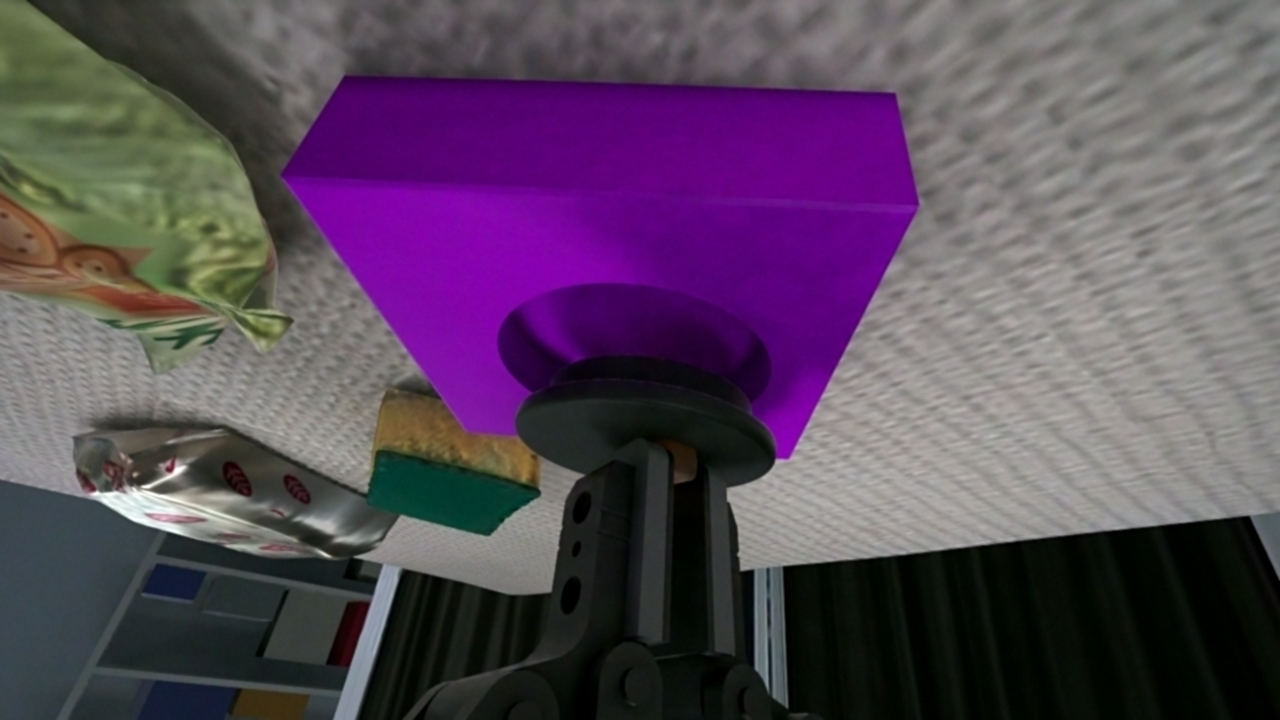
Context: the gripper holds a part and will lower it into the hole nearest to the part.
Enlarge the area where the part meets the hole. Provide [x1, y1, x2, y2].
[360, 90, 860, 590]
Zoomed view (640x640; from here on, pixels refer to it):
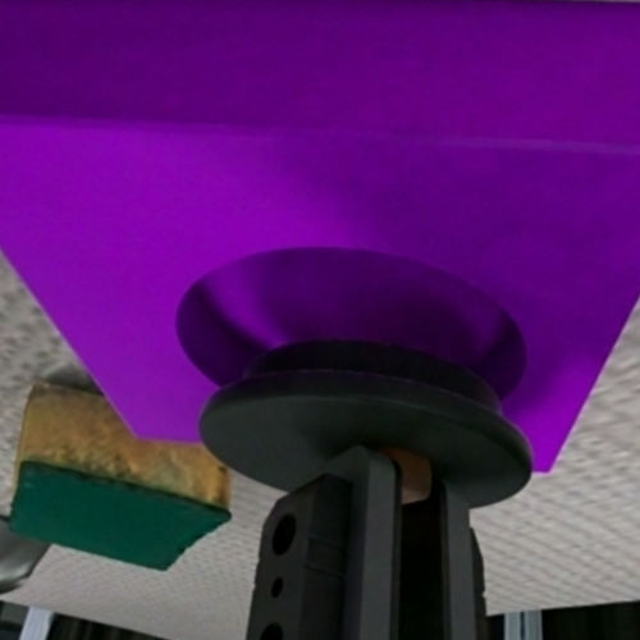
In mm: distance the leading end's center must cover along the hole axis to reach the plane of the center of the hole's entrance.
4.2 mm
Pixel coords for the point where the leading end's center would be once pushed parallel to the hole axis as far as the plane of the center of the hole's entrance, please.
[372, 381]
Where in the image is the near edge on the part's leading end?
[380, 340]
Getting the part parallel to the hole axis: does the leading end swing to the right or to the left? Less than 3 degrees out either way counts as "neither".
neither
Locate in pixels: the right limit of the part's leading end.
[498, 419]
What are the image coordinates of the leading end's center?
[370, 401]
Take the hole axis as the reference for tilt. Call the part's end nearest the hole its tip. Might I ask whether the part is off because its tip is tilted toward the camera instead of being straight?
Yes
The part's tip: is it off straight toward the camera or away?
Toward, by 3°.
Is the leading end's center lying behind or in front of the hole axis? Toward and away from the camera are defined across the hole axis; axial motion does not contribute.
Behind
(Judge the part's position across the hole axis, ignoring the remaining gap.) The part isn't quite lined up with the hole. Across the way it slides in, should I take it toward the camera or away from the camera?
toward
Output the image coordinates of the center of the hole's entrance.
[349, 357]
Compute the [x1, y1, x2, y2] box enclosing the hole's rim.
[175, 247, 525, 431]
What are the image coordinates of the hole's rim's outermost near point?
[358, 249]
